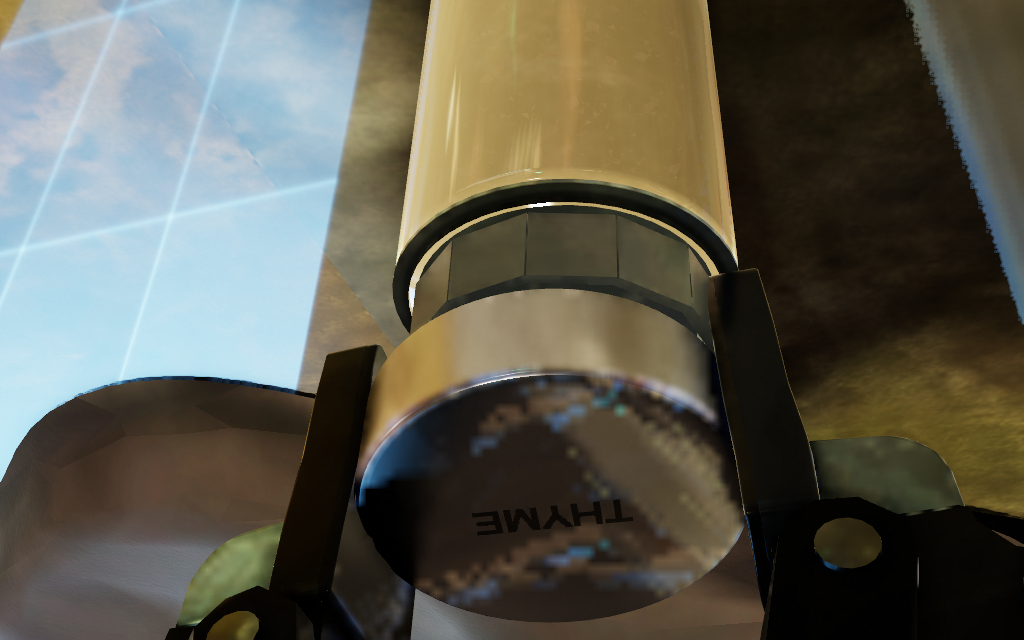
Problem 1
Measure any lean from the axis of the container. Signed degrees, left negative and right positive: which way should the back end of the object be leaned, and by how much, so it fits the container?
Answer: -2°
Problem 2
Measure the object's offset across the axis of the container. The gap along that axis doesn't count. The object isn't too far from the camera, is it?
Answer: Yes, it is.
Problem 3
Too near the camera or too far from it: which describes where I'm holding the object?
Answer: Too far from it.
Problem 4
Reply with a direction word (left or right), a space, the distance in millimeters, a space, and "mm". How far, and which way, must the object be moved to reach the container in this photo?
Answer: right 1.6 mm
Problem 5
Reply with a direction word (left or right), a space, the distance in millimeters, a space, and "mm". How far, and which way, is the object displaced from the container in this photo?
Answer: left 1.6 mm
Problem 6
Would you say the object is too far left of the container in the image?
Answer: Yes
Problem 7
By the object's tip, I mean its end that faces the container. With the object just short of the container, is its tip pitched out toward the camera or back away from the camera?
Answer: Back away from the camera
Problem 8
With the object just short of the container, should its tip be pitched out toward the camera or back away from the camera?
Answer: Out toward the camera
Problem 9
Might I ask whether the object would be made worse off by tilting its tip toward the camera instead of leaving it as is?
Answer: No
